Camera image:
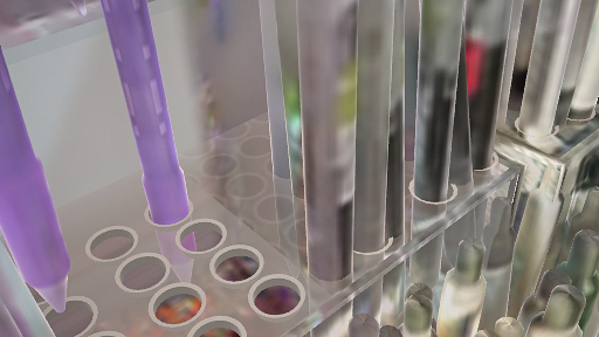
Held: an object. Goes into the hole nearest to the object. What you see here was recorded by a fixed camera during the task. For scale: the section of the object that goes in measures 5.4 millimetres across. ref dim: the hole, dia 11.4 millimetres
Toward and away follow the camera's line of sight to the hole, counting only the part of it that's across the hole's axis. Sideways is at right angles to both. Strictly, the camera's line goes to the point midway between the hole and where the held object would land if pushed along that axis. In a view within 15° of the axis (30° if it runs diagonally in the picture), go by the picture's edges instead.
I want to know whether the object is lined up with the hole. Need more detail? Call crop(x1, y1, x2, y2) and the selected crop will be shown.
crop(0, 167, 170, 337)
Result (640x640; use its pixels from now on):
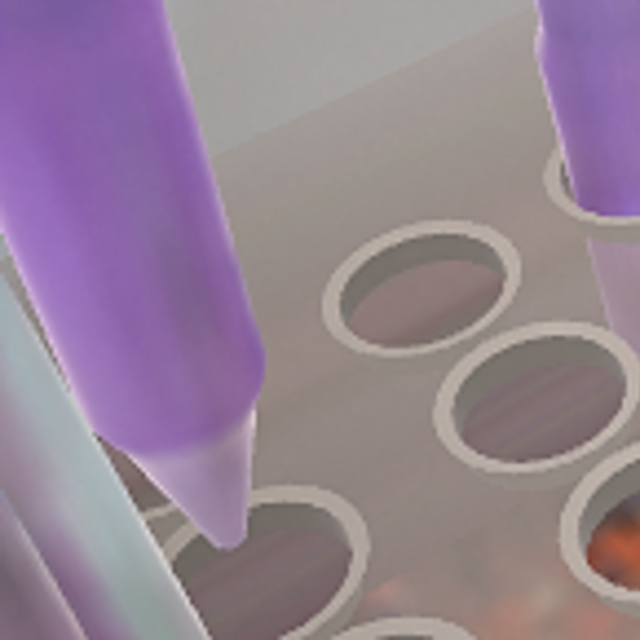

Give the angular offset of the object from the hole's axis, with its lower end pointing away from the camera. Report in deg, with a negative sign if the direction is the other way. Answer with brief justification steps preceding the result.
Lower end at [233, 545]
30 mm back along its center line: [112, 210]
If it were straight, that would be at [86, 184]
The difference has a component of 30.9 px towards the camera
At about 10.98 px/mm, that's 30.9 / 10.98 = 2.8 mm
Its upper end leans asin(2.8 / 30) = 5° that way, so its lower end points away from the camera
Final answer: 5

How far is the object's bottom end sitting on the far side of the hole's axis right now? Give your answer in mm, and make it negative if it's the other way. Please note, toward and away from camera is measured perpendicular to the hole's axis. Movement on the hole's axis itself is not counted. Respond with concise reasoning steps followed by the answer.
Lower end at [233, 545], hole at [256, 570]
Gap along the axis ≈ 0.7 mm
Pushed straight in, it lands at [236, 553]
Its miss has a component of 23.3 px away from the camera
Scale that way ≈ 11.43 px/mm
Offset = 23.3 / 11.43 = 2.0 mm
Final answer: 2.0

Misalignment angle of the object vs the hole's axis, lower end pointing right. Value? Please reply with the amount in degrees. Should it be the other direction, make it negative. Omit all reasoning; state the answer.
-1
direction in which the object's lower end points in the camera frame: [-0.03, 0.76, 0.65]
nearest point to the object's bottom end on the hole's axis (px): [252, 562]
